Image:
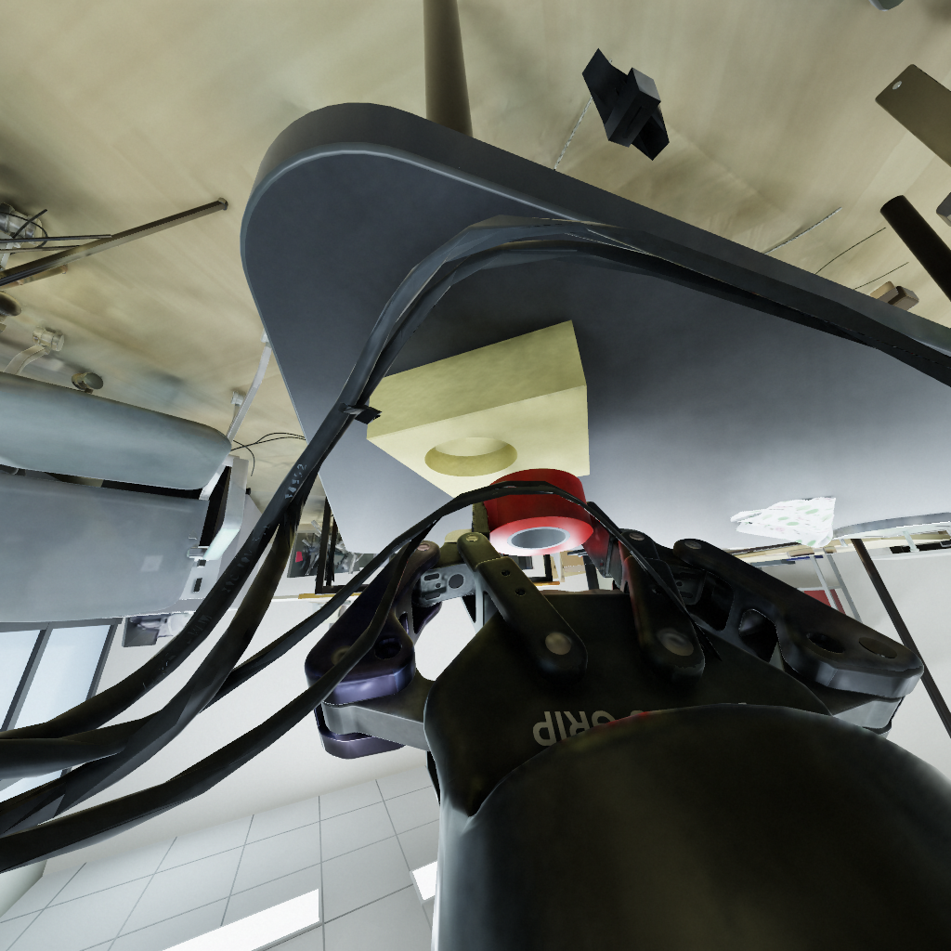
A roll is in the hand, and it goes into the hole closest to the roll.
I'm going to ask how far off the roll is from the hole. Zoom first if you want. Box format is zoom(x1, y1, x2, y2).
zoom(340, 320, 750, 730)
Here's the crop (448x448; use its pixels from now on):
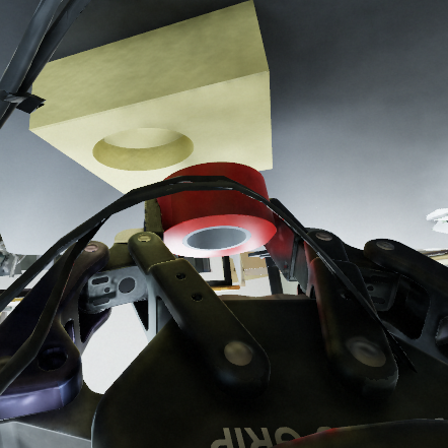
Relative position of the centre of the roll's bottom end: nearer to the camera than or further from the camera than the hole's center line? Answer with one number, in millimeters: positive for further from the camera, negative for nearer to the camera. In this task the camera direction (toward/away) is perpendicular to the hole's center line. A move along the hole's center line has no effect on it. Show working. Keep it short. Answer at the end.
Leading end at (209, 190), hole at (143, 152)
Gap along the axis ≈ 24.9 mm
Pushed straight in, it lands at (203, 144)
Its miss has a component of 2.2 px nearer to the camera
Scale that way ≈ 0.81 px/mm
Offset = 2.2 / 0.81 = 2.7 mm
Final answer: -2.7
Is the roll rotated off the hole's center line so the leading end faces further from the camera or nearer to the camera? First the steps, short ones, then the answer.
Leading end at (209, 190)
20 mm back along its center line: (215, 230)
If it were straight, that would be at (214, 232)
The difference has a component of 1.7 px nearer to the camera
At about 0.46 px/mm, that's 1.7 / 0.46 = 3.7 mm
Its back end leans asin(3.7 / 20) = 11° that way, so its leading end points further from the camera
Final answer: Further
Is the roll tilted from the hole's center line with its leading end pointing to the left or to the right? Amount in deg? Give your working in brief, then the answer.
Leading end at (209, 190)
20 mm back along its center line: (215, 230)
If it were straight, that would be at (214, 232)
The difference has a component of 0.4 px to the left
At about 2.22 px/mm, that's 0.4 / 2.22 = 0.2 mm
Its back end leans asin(0.2 / 20) = 1° that way, so its leading end points to the right
Final answer: Right, 1°
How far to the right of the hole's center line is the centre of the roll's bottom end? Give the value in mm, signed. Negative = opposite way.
31.0
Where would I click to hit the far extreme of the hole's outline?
(148, 170)
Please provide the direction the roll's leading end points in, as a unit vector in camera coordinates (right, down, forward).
[-0.03, -0.85, 0.53]
